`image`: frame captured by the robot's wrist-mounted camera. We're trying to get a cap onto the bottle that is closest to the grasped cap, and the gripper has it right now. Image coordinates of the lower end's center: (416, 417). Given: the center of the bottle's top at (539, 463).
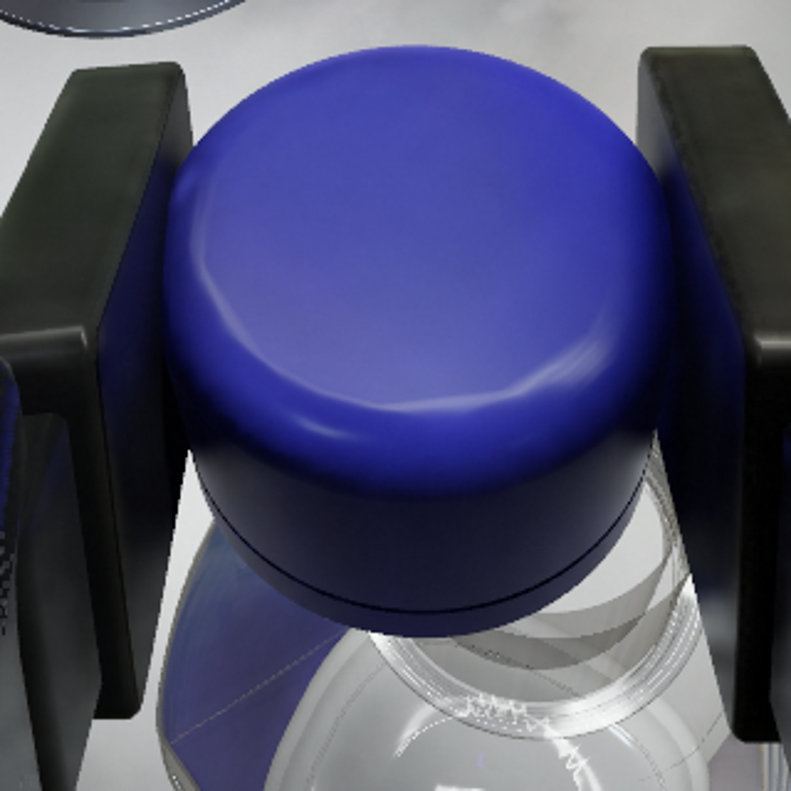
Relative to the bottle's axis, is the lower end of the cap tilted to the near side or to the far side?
near side
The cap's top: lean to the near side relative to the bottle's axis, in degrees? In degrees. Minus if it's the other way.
-8
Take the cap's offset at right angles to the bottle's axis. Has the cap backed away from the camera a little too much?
No
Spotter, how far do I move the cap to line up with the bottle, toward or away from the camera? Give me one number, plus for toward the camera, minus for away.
-3 mm
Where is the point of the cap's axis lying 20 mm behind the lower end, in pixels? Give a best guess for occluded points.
(410, 243)
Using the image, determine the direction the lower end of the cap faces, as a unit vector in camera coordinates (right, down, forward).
[0.10, 0.65, 0.75]
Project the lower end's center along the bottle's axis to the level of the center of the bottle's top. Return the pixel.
(421, 494)
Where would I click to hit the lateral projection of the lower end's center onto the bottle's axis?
(549, 382)
